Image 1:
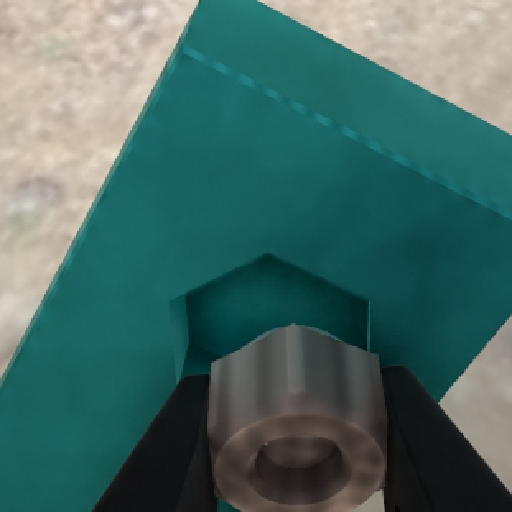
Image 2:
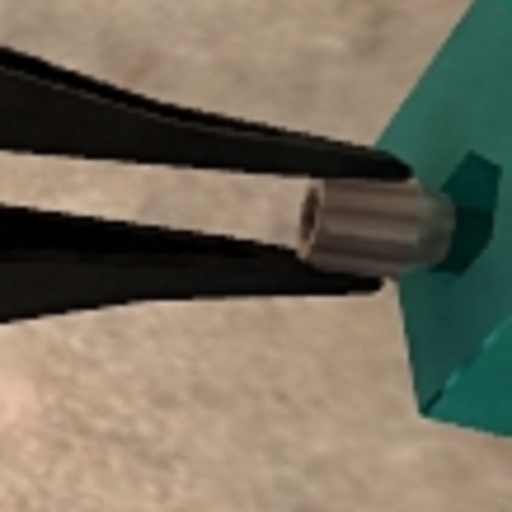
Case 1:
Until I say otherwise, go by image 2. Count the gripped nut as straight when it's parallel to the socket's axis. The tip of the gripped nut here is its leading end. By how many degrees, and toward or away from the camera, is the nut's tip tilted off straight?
5 degrees, toward the camera.
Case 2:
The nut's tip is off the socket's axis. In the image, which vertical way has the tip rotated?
Up
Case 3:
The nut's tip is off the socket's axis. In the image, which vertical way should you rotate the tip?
Down
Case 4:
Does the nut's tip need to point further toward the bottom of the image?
Yes
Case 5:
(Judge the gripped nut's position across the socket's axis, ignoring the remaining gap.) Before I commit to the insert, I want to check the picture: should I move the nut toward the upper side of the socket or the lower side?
Move it toward the upper side in the picture.
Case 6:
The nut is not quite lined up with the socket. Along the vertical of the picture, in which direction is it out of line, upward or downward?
Downward
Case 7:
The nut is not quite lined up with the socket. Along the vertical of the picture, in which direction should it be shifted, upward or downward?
Upward
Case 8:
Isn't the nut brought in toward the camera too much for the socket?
No
